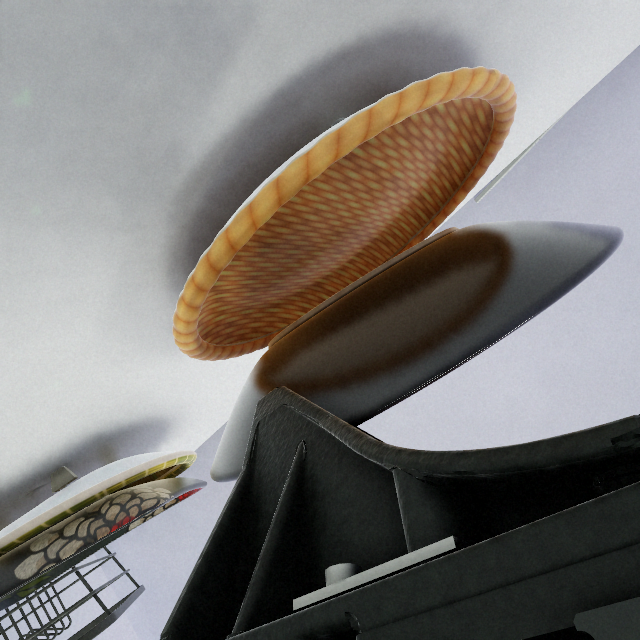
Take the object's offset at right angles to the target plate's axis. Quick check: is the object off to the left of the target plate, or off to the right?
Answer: It's off to the left.

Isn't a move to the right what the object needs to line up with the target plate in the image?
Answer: Yes

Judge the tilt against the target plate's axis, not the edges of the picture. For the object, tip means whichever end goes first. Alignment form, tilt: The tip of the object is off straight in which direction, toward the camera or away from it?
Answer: The tip is off straight by 8° toward the camera.

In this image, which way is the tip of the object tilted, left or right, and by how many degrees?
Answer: Right, 5 degrees

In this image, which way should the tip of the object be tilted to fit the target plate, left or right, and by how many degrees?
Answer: Left, 5 degrees

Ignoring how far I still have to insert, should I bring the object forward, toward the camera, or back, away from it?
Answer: I should bring it forward.
